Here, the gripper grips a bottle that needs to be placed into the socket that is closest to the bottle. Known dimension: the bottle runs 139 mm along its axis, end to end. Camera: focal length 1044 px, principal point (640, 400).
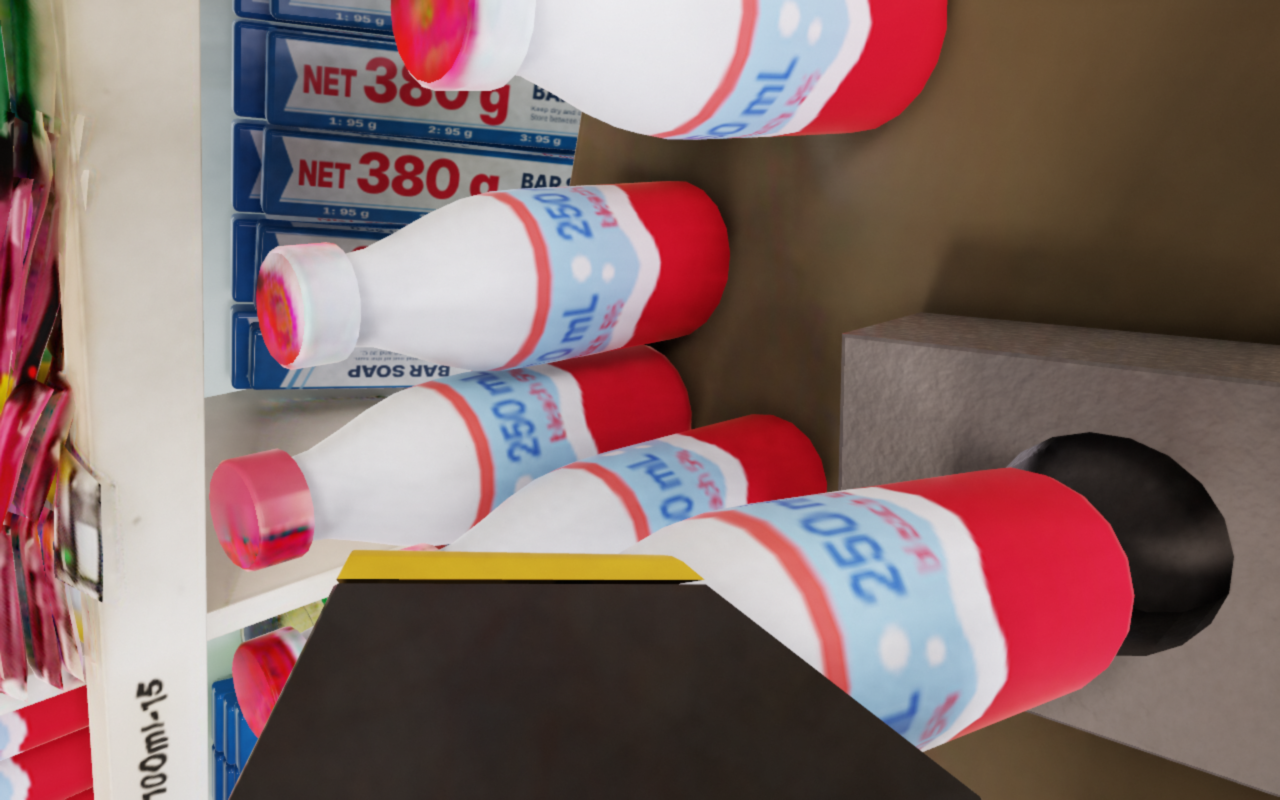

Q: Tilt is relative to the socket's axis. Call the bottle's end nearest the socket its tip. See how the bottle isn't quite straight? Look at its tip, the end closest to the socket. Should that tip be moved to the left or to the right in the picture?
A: Left
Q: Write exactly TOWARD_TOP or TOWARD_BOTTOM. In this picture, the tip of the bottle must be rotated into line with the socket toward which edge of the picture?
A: TOWARD_TOP
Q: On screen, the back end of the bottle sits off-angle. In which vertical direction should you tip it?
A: Down
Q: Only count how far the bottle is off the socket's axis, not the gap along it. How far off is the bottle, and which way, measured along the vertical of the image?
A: 7.3 mm toward the bottom
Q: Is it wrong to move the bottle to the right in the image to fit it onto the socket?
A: No
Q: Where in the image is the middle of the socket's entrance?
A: (1098, 545)
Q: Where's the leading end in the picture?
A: (1027, 577)
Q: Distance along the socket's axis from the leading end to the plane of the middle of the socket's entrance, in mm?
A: 8.3 mm
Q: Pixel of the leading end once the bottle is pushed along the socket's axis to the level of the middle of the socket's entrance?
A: (1043, 565)
